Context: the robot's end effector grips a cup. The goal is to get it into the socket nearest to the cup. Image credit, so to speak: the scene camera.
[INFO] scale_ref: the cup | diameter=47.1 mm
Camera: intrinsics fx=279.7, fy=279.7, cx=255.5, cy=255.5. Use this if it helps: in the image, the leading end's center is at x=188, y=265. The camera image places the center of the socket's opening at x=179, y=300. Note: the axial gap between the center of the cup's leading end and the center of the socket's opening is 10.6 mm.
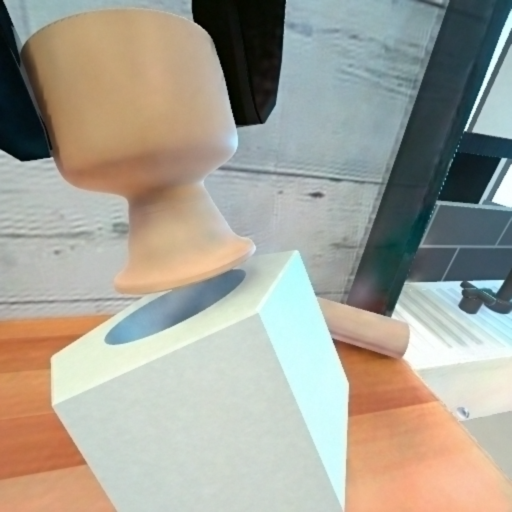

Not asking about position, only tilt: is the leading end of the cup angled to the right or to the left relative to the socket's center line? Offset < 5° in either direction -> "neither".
left

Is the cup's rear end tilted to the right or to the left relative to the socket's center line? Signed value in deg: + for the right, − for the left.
7.3

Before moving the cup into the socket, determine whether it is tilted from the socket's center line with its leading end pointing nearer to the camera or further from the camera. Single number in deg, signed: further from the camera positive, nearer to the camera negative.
6.3

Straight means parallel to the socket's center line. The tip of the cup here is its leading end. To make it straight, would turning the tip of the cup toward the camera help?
Yes

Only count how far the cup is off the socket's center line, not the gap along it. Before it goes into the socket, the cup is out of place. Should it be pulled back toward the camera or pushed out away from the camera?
Pushed out

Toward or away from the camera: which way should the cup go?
Away from the camera

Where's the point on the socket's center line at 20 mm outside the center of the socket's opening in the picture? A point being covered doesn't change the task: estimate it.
x=153, y=246

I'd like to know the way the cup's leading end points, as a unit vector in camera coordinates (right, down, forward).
[0.22, 0.94, 0.25]

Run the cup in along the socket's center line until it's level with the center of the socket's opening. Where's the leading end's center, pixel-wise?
x=202, y=295
